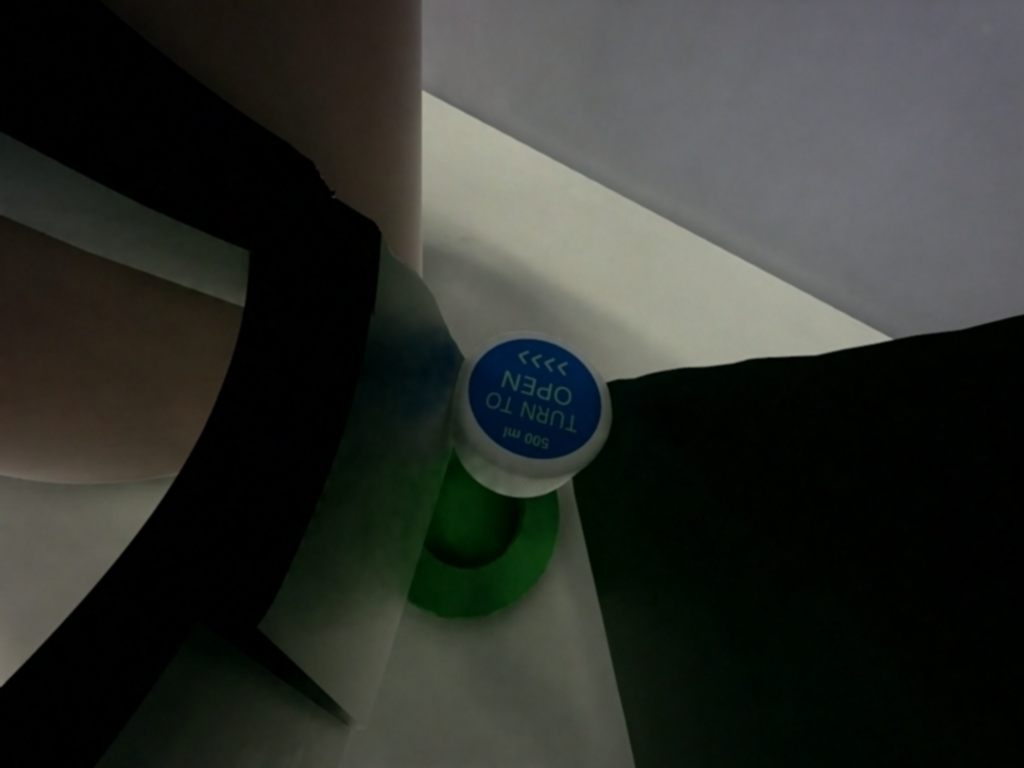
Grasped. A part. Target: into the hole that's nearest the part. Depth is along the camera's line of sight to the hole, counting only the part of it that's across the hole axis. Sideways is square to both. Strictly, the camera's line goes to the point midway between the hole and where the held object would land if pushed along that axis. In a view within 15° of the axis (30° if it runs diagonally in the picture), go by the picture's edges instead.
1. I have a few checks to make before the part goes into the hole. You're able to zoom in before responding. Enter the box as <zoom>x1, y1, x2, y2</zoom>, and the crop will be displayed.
<zoom>310, 260, 680, 630</zoom>
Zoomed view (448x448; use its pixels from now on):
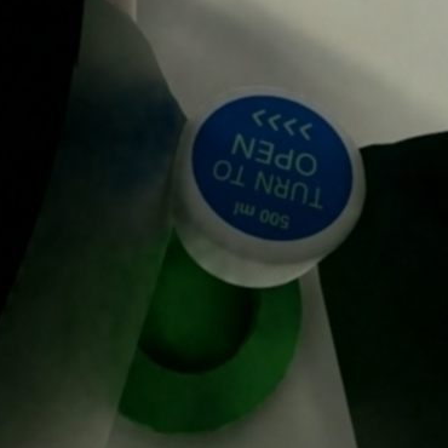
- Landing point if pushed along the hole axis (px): (229,253)
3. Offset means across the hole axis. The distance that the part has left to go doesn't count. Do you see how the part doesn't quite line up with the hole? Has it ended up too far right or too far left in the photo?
It's ended up too far right.
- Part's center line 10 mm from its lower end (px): (265,179)
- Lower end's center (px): (254,202)
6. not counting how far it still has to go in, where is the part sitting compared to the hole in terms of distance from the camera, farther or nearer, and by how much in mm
farther, 12.4 mm
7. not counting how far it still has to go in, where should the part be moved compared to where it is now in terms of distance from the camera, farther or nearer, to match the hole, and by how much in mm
nearer, 12.4 mm
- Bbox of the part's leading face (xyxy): [171, 133, 332, 287]
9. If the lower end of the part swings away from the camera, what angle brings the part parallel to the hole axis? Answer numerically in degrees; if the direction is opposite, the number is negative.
-2.7
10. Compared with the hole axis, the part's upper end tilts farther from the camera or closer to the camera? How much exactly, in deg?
2.7° closer
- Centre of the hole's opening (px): (195,294)
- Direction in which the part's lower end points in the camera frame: [-0.16, 0.50, 0.85]
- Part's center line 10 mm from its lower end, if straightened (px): (266,176)
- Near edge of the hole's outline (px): (164,367)
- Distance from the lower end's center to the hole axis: 13.0 mm
